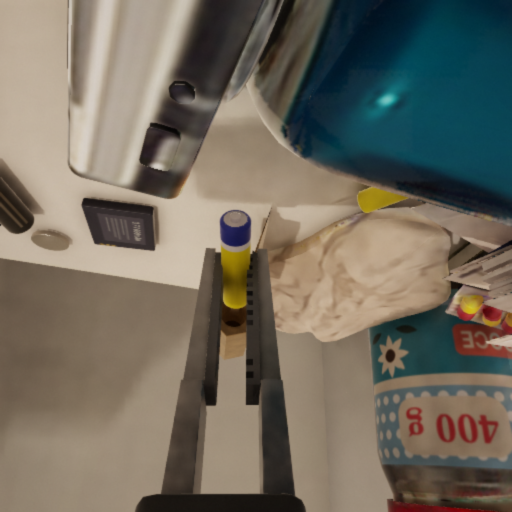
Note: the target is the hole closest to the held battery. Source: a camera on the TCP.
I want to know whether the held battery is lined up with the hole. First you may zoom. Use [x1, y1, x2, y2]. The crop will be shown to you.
[170, 230, 300, 360]
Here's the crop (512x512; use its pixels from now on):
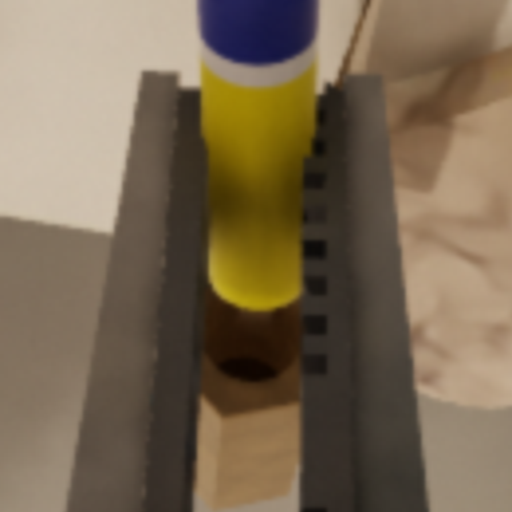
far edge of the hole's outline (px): (259, 283)
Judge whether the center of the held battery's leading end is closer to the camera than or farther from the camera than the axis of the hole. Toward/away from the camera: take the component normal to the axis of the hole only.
farther
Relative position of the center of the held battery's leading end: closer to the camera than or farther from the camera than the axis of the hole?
farther
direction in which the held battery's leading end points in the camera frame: [-0.03, 0.68, 0.73]
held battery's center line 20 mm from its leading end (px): (259, 142)
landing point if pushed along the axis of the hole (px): (254, 312)
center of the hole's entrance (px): (252, 331)
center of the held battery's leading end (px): (260, 274)
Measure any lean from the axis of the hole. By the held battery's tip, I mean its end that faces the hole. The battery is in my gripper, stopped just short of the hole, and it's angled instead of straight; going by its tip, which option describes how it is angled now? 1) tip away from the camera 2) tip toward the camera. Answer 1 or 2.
2
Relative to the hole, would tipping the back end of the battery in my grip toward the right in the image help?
Yes
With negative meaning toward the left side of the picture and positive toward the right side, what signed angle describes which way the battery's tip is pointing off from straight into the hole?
+5°
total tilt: 17°
